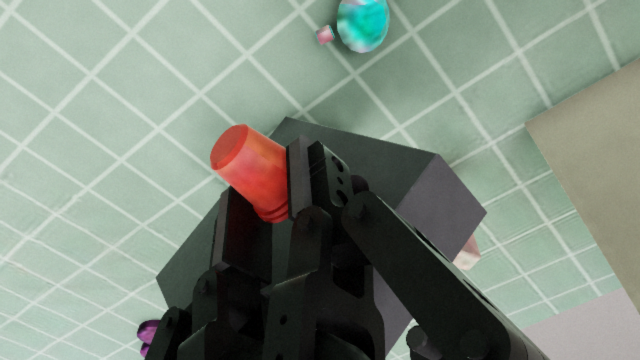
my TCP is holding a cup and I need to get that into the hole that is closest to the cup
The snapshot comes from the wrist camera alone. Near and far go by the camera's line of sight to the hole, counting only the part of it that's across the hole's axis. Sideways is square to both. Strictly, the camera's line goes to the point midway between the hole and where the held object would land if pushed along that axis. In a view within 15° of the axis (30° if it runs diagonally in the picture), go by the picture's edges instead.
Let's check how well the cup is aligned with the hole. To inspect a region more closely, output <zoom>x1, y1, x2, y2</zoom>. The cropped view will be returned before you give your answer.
<zoom>180, 70, 420, 310</zoom>
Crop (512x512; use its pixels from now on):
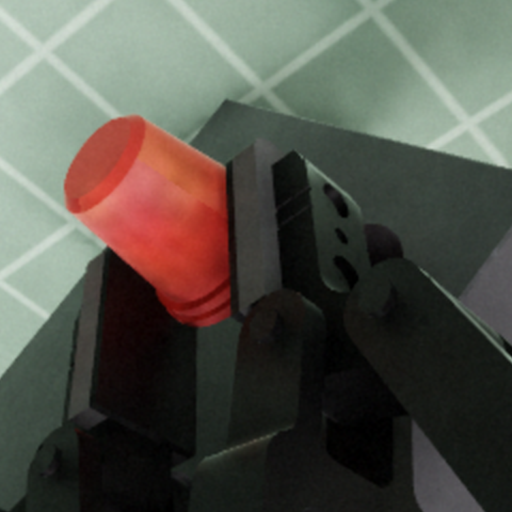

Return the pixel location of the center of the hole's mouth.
(337, 289)

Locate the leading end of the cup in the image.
(228, 253)

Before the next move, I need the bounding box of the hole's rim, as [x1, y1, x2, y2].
[275, 223, 403, 358]

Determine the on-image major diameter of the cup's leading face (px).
165 px

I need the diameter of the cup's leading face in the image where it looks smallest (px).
88 px

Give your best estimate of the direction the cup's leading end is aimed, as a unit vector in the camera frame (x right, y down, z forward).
[0.64, 0.51, 0.57]

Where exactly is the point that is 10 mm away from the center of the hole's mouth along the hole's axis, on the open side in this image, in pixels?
(304, 259)

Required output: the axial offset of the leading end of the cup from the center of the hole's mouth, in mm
22 mm

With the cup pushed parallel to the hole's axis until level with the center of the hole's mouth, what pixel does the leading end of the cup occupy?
(303, 318)

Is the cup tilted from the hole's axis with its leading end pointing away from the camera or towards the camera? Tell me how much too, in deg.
away, 4°

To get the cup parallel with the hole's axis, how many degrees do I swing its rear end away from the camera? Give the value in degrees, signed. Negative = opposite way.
4

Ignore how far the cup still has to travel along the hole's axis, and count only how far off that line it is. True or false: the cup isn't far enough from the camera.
False

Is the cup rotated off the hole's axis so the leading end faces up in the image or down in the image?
up

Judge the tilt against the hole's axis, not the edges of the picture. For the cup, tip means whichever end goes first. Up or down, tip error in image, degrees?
Up 4°
